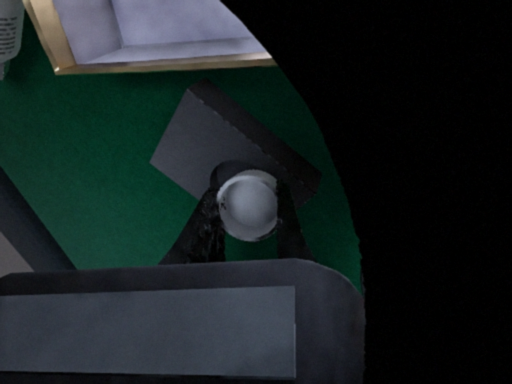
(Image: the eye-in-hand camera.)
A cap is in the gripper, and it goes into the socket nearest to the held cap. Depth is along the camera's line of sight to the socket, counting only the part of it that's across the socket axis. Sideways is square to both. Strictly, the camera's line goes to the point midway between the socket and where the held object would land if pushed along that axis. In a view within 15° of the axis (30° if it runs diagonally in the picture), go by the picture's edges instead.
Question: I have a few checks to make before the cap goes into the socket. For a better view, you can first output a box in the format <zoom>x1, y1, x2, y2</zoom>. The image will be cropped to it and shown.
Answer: <zoom>190, 70, 400, 280</zoom>
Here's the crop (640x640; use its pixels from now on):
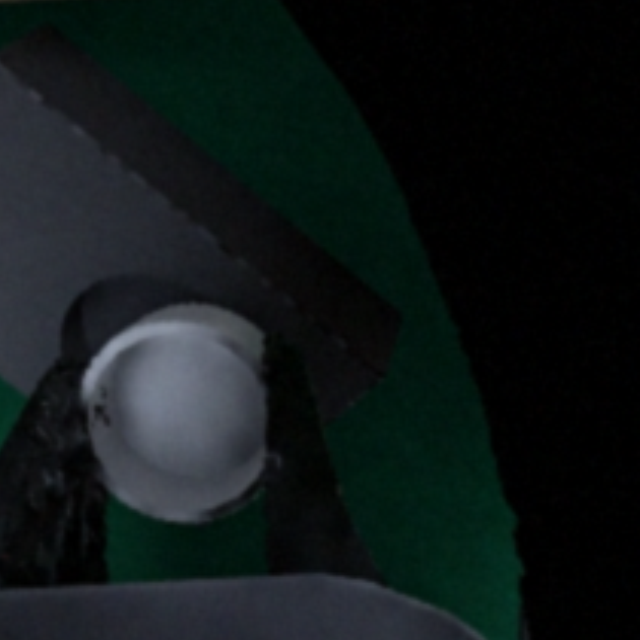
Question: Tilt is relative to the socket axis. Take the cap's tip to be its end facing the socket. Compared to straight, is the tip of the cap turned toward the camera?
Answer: No
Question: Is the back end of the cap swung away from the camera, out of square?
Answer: No
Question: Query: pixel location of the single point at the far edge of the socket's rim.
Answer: (120, 432)
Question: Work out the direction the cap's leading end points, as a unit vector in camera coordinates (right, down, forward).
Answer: [0.17, -0.26, 0.95]
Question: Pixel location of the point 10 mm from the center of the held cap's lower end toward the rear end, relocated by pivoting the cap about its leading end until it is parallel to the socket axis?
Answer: (175, 432)
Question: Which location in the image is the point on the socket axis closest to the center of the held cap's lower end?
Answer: (140, 393)
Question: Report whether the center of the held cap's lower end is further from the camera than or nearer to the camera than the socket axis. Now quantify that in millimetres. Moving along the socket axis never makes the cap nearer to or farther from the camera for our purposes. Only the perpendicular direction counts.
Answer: Nearer, 6.1 mm
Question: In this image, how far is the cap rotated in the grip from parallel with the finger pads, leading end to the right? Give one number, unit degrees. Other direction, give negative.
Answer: 1.2
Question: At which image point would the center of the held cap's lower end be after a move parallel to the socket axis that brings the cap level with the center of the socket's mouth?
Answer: (211, 368)
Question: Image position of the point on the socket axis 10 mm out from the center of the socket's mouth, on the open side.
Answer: (135, 402)
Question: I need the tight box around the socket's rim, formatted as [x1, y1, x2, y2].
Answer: [60, 274, 259, 451]
